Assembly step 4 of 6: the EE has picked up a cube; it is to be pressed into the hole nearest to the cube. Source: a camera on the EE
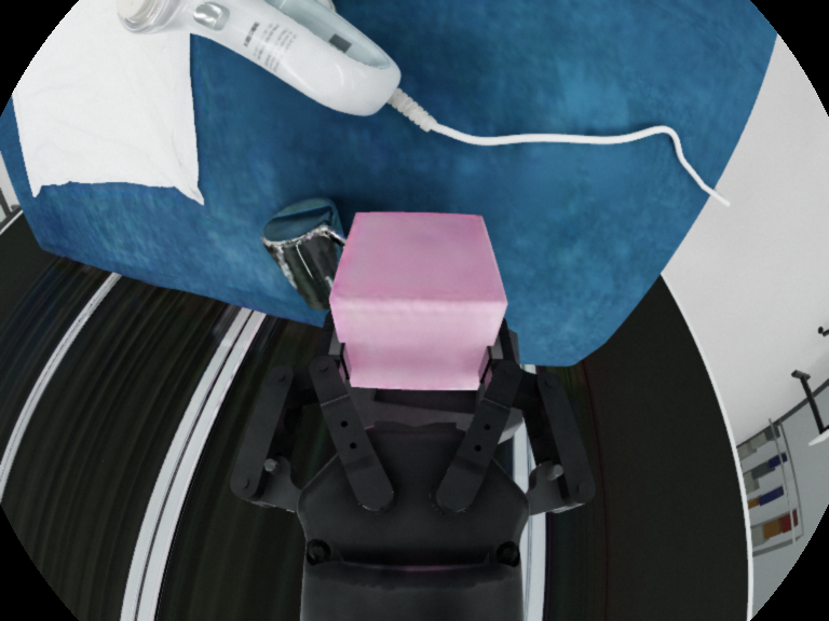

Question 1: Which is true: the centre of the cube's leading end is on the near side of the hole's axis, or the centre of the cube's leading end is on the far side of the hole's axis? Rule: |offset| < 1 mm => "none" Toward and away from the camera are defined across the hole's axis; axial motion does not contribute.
Near side

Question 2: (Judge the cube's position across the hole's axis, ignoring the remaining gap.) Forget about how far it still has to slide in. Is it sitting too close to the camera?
Yes

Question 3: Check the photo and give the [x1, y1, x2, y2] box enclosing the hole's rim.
[369, 320, 480, 414]

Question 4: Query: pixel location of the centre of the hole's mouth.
(430, 363)

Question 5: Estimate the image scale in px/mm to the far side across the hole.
1.2

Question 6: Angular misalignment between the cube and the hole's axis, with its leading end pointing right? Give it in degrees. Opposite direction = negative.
0

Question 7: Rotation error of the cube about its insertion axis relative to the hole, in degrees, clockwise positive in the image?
-7

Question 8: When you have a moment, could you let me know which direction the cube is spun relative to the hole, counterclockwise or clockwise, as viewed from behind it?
Counterclockwise

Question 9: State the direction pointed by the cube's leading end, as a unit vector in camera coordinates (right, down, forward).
[-0.03, 0.68, 0.73]

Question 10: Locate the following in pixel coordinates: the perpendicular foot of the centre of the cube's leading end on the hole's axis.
(433, 336)

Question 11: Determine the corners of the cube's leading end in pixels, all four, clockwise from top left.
(364, 299), (466, 302), (477, 390), (351, 387)

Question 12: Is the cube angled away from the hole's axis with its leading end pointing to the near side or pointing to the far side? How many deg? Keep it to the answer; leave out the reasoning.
0 degrees

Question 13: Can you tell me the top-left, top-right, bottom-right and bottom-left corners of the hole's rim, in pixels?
(389, 320), (480, 331), (479, 414), (369, 400)

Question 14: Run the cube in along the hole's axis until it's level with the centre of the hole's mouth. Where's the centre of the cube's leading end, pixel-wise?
(413, 367)

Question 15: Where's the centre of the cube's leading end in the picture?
(415, 340)

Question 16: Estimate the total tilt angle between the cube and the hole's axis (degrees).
0 degrees
